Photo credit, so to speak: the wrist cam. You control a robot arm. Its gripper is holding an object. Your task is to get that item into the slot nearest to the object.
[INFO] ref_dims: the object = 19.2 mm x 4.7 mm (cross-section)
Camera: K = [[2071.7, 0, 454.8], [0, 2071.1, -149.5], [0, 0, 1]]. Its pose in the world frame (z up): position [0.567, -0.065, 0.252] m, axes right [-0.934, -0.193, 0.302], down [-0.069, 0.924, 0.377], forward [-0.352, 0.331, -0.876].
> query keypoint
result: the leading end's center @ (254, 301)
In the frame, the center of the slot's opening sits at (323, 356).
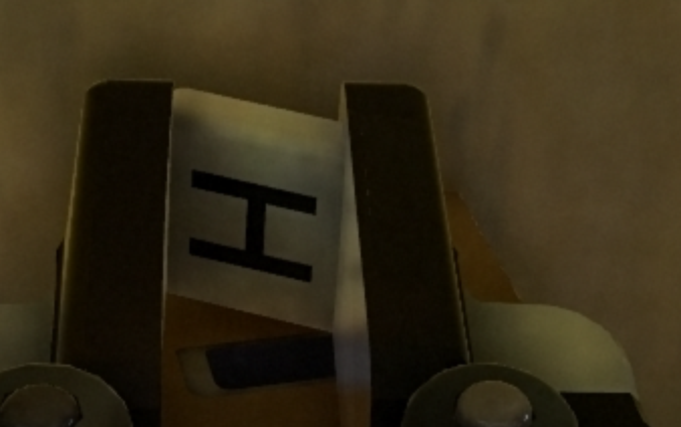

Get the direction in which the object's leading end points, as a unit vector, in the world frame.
[-0.13, 0.99, -0.06]
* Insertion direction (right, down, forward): [-0.08, 0.93, 0.37]
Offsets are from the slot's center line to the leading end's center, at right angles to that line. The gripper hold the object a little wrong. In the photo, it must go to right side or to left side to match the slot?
Right side
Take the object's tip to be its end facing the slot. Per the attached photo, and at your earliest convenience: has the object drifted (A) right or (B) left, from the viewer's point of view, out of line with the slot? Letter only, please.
B
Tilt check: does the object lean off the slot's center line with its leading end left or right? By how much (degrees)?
0 degrees
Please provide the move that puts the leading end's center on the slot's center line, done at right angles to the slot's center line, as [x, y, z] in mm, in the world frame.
[-6.1, -0.8, 1.7]
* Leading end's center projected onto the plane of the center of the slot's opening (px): (252, 353)
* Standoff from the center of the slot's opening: 0.55 cm
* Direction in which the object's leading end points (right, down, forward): [-0.09, 0.90, 0.43]
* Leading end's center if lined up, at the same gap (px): (326, 305)
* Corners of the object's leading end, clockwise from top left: (164, 262), (364, 310), (348, 342), (143, 293)
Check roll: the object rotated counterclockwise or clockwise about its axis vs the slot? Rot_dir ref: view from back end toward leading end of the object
Clockwise
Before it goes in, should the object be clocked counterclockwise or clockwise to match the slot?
counterclockwise
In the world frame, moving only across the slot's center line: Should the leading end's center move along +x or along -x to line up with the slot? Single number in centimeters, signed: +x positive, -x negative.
-0.61
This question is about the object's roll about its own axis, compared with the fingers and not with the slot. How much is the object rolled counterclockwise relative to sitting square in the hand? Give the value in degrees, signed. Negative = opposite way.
-21
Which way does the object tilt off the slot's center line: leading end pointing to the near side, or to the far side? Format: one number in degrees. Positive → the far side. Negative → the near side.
4
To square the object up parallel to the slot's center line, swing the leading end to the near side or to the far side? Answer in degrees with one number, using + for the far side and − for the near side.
-4
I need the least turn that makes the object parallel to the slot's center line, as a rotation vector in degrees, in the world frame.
[4, 0, -1]
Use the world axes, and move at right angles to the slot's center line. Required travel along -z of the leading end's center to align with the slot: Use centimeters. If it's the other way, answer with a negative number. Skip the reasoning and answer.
-0.17
